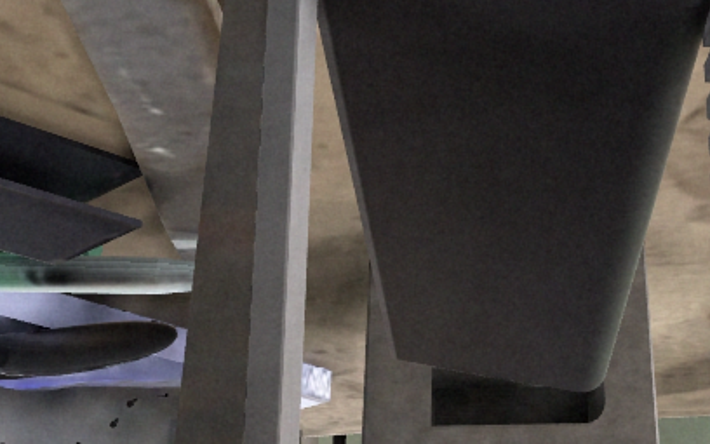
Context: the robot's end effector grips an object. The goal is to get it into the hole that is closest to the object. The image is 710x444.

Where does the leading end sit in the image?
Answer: [505, 338]
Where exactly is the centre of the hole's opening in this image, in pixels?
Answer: [519, 389]
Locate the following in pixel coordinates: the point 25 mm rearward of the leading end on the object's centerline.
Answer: [506, 297]
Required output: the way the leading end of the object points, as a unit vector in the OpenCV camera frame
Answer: [-0.09, 0.51, 0.86]
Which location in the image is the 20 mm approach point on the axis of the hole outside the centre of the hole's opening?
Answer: [527, 366]
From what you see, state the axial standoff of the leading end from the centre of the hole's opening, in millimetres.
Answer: 70.9
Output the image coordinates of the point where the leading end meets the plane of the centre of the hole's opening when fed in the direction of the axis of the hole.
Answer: [479, 427]
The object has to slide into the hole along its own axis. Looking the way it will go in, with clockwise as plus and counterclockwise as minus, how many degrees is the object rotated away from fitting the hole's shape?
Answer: +12°
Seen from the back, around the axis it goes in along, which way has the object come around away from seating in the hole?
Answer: Clockwise
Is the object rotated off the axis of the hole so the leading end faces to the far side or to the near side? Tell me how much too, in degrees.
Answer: 2° to the far side
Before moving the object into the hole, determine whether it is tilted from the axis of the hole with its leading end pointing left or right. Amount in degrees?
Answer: 4° right
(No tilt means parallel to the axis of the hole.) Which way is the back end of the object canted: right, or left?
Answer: It's canted left.
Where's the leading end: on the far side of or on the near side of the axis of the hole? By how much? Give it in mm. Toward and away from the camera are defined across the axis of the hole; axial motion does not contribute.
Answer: 11.7 mm to the near side
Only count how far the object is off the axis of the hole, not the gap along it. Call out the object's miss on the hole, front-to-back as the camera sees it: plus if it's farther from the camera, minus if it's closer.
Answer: -11.7 mm
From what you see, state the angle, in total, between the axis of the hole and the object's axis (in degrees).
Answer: 4
